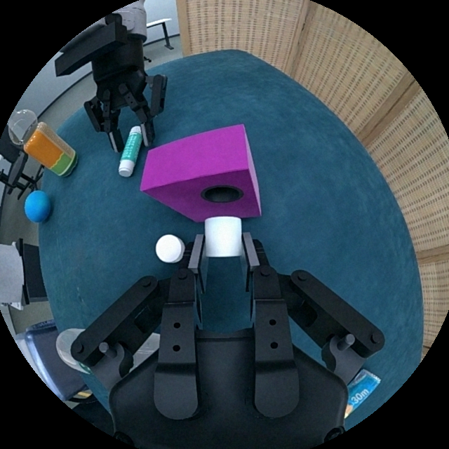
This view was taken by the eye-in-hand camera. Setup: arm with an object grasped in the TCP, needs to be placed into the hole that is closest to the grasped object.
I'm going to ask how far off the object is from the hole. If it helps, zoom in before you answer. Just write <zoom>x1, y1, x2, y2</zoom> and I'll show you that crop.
<zoom>170, 180, 290, 300</zoom>
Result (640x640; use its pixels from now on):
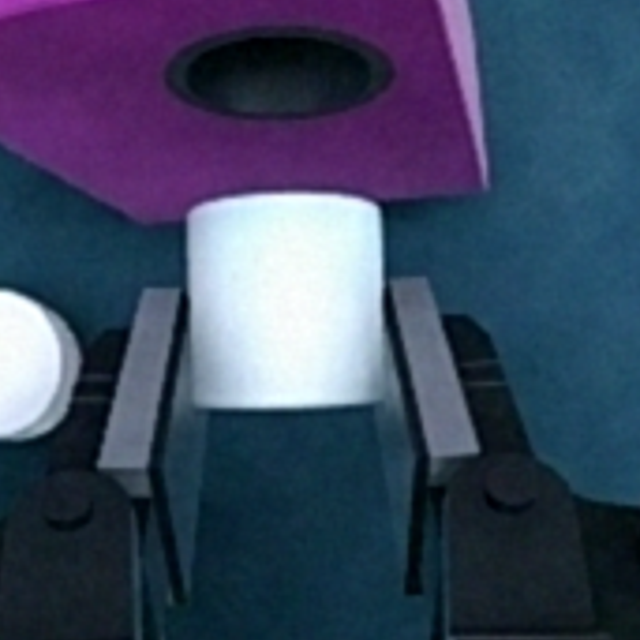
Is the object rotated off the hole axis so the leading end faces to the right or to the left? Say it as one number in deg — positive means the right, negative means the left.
0
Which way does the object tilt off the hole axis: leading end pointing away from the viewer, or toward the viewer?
Toward
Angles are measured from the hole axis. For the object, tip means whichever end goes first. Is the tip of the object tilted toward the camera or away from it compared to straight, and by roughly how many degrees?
Toward the camera, 4°
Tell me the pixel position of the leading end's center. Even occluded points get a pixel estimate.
(283, 213)
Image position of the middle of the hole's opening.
(279, 78)
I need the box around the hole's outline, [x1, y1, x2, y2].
[184, 36, 374, 113]
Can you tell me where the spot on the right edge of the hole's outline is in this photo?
(373, 77)
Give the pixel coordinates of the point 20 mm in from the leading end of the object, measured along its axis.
(288, 366)
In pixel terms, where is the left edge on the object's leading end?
(188, 216)
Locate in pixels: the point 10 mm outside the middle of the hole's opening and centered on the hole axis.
(280, 147)
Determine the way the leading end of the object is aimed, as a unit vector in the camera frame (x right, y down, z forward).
[-0.03, -0.99, 0.17]
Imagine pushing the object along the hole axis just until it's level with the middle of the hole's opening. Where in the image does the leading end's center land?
(281, 83)
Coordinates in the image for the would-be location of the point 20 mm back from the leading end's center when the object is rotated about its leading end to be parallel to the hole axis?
(286, 365)
